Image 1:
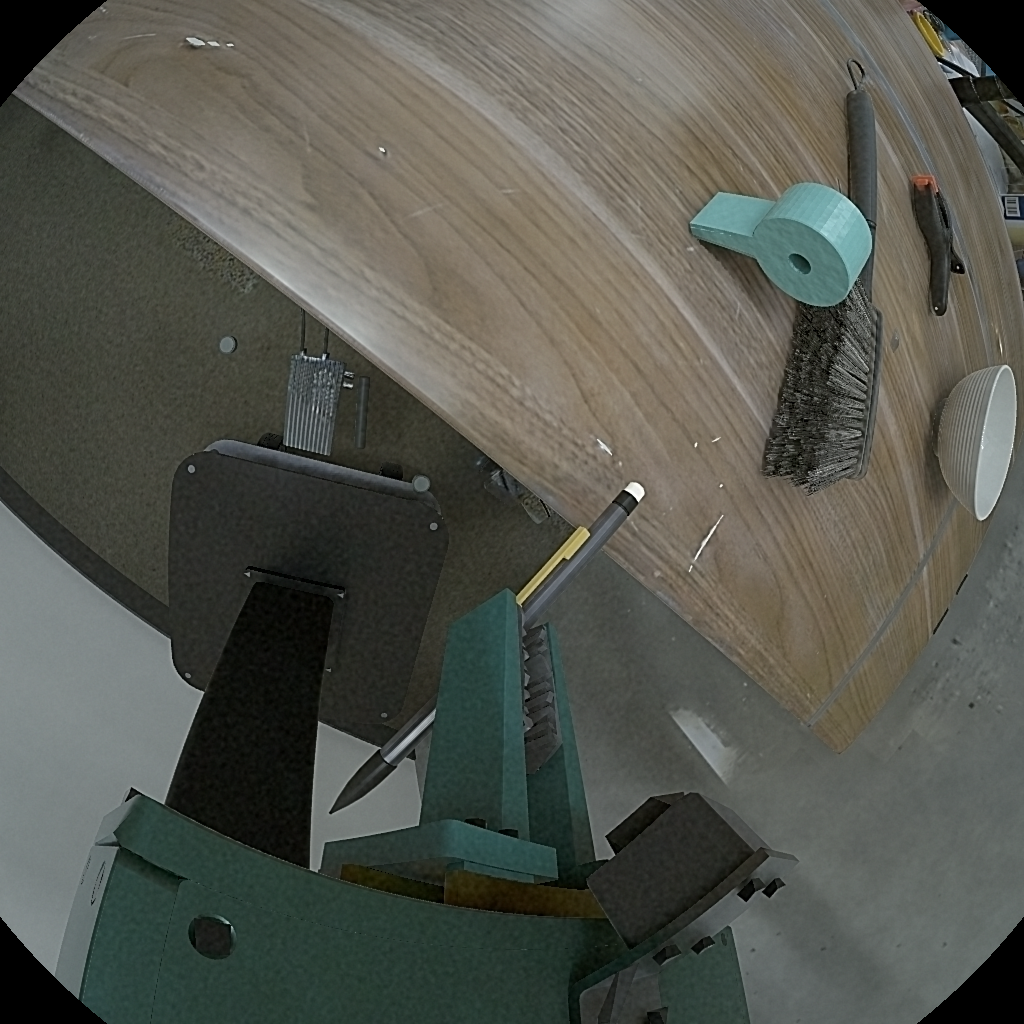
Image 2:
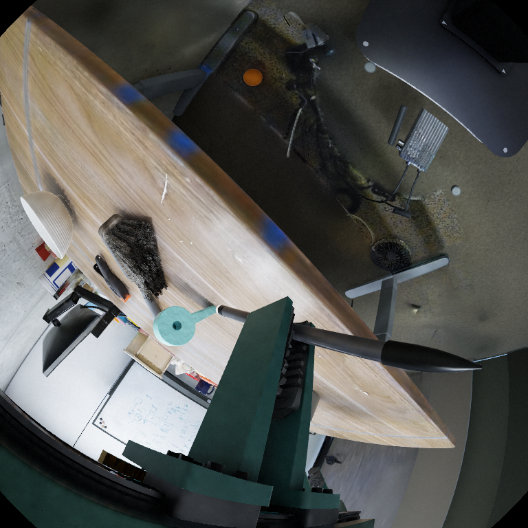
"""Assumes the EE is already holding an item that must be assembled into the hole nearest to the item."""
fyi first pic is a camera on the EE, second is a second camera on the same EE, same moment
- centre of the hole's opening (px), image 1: (799, 264)
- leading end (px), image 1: (638, 487)
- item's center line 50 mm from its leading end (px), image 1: (540, 600)
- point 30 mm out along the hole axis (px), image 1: (767, 308)
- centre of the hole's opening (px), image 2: (177, 325)
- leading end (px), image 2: (219, 309)
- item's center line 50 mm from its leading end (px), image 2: (259, 321)
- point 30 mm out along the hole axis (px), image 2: (184, 323)
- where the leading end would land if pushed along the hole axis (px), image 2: (175, 324)
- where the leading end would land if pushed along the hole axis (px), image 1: (802, 269)
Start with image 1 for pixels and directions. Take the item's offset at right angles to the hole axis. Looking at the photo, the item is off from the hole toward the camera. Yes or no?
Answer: No
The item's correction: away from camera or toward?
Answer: Toward the camera.
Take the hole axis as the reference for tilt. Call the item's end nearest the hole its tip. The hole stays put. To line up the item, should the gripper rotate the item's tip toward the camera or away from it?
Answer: Rotate the tip 16.3° toward the camera.
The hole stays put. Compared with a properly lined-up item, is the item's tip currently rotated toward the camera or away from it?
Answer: The tip is rotated 16.3° away from the camera.
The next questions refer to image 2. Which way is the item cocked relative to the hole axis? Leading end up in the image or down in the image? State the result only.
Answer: up
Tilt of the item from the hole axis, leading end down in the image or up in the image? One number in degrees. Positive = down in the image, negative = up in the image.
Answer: -15.5
